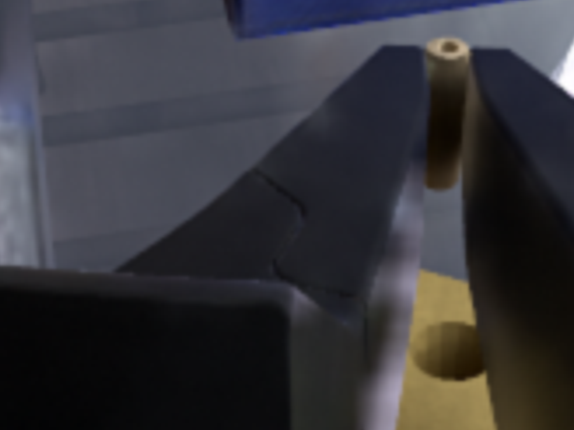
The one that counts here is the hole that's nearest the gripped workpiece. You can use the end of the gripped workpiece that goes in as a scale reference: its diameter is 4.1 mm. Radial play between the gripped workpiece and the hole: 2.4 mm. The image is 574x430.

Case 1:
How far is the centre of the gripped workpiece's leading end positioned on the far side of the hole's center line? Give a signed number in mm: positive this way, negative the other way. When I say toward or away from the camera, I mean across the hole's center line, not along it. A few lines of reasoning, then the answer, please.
Leading end at (438, 180), hole at (452, 350)
Gap along the axis ≈ 18.2 mm
Pushed straight in, it lands at (431, 312)
Its miss has a component of 36.5 px away from the camera
Scale that way ≈ 6.35 px/mm
Offset = 36.5 / 6.35 = 5.7 mm
Final answer: 5.7
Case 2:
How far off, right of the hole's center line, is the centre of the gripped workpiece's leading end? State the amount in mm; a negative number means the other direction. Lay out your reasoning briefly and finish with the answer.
Leading end at (438, 180), hole at (452, 350)
Gap along the axis ≈ 18.2 mm
Pushed straight in, it lands at (431, 312)
Its miss has a component of 23.6 px left
Scale that way ≈ 9.34 px/mm
Offset = 23.6 / 9.34 = 2.5 mm
Final answer: -2.5
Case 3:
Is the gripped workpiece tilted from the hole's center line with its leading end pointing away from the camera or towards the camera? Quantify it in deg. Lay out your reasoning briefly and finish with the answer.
If it were straight, the gripped workpiece would be seen about 54° from end-on
It's seen about 53° from end-on
Its back end leans 54 - 53 = 1° towards the camera, so its leading end points away from the camera
Final answer: Away, 1 deg
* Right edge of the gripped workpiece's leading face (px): (459, 181)
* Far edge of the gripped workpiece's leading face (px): (439, 167)
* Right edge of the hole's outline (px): (496, 352)
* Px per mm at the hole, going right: 9.5
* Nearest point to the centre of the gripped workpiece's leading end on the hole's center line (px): (462, 216)
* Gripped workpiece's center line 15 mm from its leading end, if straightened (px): (445, 50)
